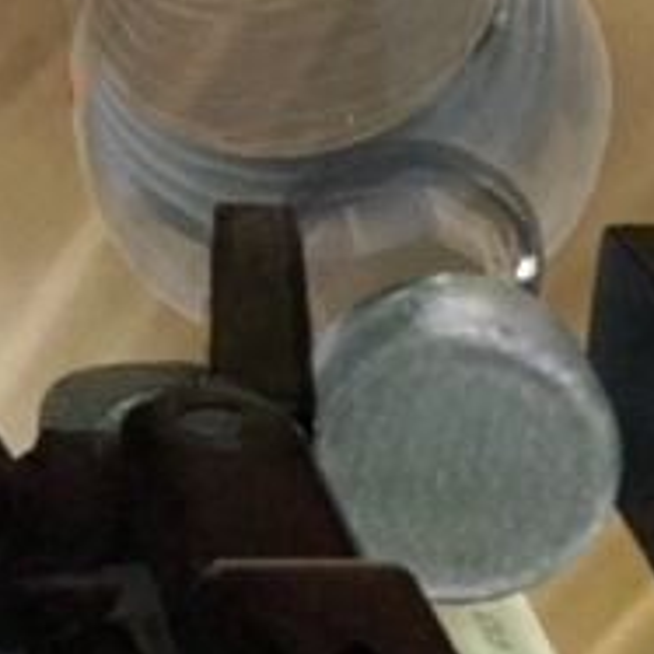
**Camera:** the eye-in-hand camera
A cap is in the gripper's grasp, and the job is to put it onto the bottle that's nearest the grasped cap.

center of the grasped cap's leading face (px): [444, 408]
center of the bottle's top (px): [416, 322]
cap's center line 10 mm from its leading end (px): [465, 477]
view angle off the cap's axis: 34°
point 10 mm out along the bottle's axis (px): [436, 383]
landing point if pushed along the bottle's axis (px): [398, 268]
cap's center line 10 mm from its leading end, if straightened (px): [469, 484]

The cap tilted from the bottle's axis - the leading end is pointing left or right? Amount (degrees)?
1° right

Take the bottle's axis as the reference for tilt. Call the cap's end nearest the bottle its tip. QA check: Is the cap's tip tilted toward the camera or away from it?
The tip is tilted 4° away from the camera.

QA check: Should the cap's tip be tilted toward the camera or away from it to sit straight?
The tip should be tilted 4° toward the camera.

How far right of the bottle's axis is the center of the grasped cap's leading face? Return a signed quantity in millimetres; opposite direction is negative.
0

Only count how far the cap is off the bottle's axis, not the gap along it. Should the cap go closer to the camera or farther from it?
Farther
